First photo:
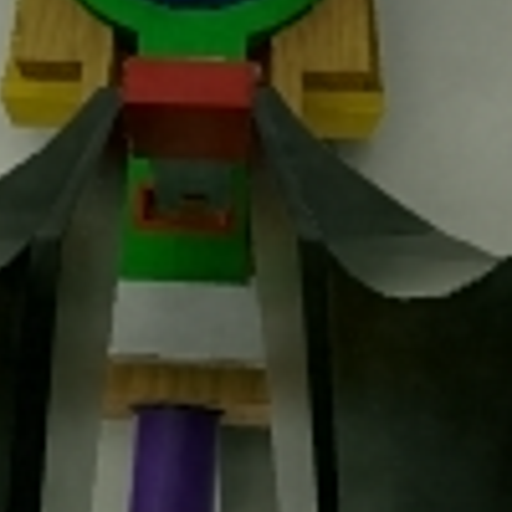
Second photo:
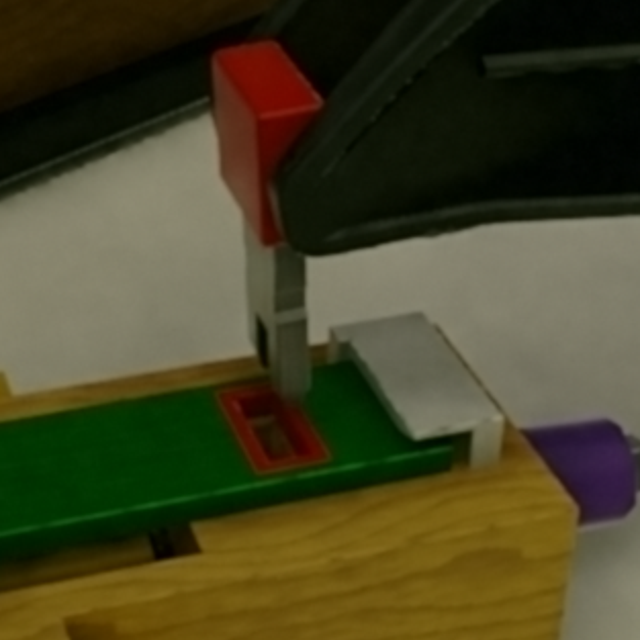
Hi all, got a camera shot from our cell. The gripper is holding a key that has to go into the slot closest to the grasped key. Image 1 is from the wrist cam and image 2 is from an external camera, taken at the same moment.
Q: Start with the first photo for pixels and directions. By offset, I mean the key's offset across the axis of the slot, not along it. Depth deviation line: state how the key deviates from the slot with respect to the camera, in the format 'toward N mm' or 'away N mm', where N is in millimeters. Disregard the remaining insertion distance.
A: toward 2 mm
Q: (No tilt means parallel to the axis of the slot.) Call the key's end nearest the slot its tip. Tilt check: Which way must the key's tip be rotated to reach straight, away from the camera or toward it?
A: The tip must be rotated 3.1° away from the camera.
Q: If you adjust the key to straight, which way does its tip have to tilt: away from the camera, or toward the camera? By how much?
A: Away from the camera, 3.1 degrees
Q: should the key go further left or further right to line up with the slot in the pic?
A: further left
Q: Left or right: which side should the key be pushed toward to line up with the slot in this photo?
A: left
